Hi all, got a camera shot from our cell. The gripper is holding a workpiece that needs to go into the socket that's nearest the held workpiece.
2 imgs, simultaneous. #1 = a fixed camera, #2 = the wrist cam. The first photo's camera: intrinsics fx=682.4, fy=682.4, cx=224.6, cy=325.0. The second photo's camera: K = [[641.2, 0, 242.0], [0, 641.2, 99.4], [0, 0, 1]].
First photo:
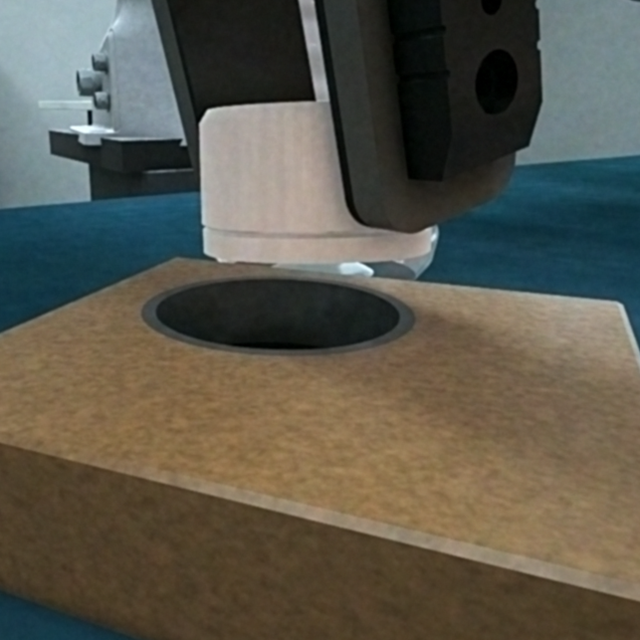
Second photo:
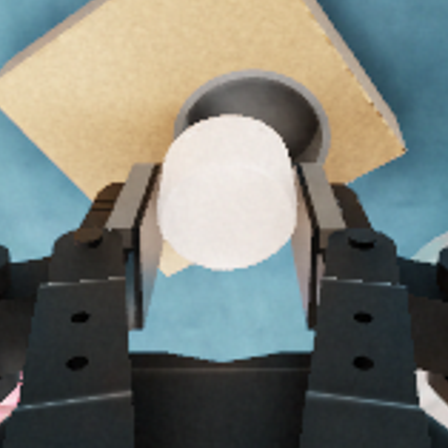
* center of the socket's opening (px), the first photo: (276, 308)
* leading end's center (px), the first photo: (314, 251)
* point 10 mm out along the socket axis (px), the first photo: (277, 245)
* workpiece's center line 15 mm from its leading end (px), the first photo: (315, 146)
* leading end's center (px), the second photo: (227, 168)
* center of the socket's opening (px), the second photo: (251, 139)
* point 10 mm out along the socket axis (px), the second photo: (250, 160)
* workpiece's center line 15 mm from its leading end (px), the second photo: (226, 205)
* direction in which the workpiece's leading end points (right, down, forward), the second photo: [-0.02, -0.48, 0.87]
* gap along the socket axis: 10 mm
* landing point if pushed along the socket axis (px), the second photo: (229, 147)
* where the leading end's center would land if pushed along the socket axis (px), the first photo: (312, 316)
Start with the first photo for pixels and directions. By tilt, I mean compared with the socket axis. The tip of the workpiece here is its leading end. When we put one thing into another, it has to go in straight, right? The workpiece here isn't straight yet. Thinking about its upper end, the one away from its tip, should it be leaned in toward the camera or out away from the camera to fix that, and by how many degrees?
In toward the camera, 3.1 degrees.
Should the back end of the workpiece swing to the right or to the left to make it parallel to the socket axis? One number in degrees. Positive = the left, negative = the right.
-1.9
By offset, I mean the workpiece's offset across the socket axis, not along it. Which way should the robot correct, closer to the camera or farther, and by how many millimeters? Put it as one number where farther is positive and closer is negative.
+3 mm
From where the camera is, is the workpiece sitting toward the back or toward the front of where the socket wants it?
front
